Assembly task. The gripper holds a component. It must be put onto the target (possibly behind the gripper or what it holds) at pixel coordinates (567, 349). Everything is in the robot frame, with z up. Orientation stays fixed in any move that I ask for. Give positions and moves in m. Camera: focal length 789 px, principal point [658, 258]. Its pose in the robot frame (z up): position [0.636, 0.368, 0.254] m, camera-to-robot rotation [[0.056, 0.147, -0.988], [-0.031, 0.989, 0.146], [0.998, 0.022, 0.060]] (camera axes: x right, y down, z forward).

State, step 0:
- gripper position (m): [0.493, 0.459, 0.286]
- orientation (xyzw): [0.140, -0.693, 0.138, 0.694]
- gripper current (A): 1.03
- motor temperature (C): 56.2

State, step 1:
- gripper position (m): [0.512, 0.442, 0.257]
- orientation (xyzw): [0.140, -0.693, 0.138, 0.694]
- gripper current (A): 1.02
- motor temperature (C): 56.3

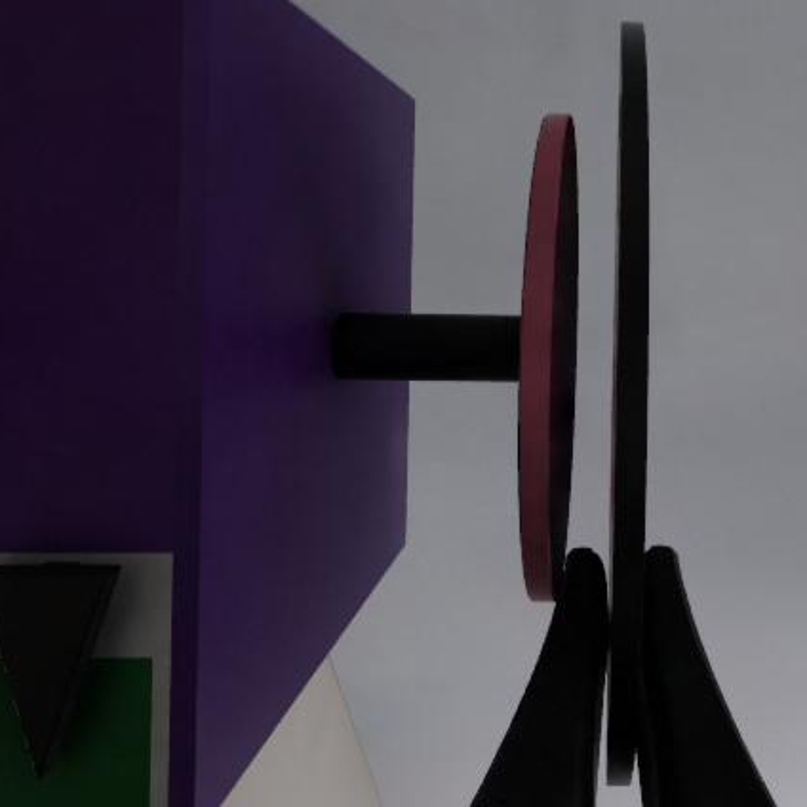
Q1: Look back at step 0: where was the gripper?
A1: [0.493, 0.459, 0.286]
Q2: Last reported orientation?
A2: [0.140, -0.693, 0.138, 0.694]
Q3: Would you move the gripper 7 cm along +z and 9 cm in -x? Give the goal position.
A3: [0.422, 0.442, 0.327]
